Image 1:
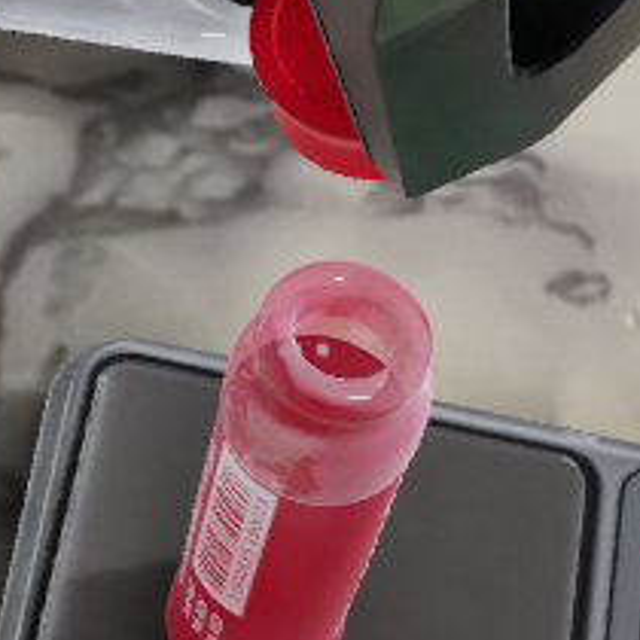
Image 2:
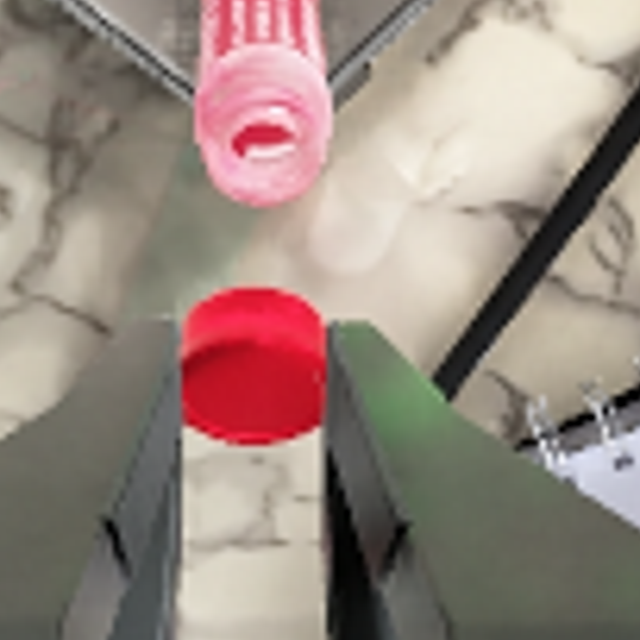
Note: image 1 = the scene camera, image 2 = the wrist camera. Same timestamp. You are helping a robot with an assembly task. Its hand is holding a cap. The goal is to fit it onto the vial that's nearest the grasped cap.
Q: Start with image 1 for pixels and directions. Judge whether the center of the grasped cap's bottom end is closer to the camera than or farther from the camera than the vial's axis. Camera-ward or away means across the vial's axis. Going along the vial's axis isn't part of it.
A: Closer
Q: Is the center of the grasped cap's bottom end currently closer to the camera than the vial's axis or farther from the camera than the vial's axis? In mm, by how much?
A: Closer, 1.5 mm
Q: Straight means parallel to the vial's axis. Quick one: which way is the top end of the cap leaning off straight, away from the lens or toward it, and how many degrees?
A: Toward the lens, 10°
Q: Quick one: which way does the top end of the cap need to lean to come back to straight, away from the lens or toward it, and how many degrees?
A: Away from the lens, 10°
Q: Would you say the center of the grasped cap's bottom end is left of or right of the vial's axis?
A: Left
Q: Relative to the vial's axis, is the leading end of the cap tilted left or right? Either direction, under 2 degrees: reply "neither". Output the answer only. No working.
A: Right
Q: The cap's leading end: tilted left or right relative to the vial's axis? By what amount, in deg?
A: Right, 9 degrees
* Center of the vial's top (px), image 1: [346, 330]
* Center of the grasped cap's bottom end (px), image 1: [376, 89]
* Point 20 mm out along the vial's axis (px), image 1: [388, 201]
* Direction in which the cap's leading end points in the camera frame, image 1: [0.12, 0.43, 0.90]
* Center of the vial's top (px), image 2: [264, 156]
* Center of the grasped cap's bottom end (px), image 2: [253, 333]
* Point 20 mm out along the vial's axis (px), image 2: [266, 235]
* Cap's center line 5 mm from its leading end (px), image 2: [253, 368]
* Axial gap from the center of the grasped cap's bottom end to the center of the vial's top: 35.3 mm
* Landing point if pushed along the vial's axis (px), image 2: [252, 179]
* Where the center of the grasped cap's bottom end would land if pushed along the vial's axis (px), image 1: [304, 332]
